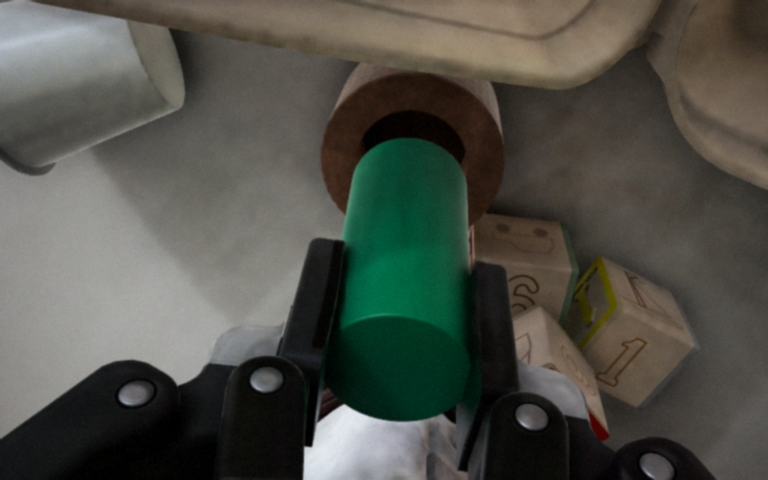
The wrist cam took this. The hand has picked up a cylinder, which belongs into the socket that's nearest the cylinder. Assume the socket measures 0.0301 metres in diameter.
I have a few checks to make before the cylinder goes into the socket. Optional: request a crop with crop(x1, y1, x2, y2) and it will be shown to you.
crop(200, 30, 600, 430)
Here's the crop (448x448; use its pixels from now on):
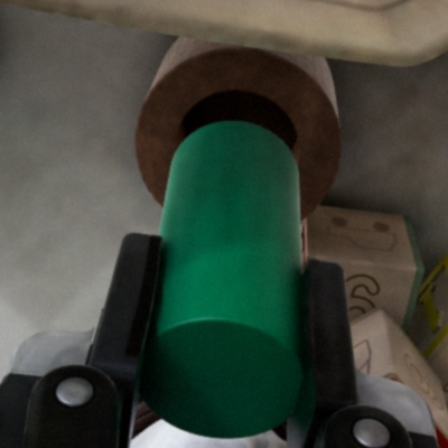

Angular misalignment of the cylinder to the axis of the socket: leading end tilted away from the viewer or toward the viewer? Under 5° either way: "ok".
Toward

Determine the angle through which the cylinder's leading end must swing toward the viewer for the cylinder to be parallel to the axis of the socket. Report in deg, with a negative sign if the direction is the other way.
-8

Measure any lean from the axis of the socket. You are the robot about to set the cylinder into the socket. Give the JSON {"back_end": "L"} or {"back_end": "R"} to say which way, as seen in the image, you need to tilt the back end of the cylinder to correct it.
{"back_end": "L"}

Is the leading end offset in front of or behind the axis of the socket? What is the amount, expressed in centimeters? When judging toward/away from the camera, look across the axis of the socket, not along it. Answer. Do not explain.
0.08 cm in front

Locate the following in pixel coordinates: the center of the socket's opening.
(237, 150)

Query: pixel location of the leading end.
(234, 177)

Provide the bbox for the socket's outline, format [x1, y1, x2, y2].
[175, 89, 299, 207]

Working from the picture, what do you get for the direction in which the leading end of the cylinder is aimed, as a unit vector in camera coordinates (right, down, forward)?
[0.07, -0.61, 0.79]

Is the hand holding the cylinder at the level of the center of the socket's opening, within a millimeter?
No

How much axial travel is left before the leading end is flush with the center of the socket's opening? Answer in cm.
1.65 cm

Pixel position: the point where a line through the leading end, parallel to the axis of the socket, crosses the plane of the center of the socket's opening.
(238, 147)

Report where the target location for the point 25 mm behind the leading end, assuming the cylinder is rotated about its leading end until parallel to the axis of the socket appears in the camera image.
(227, 231)
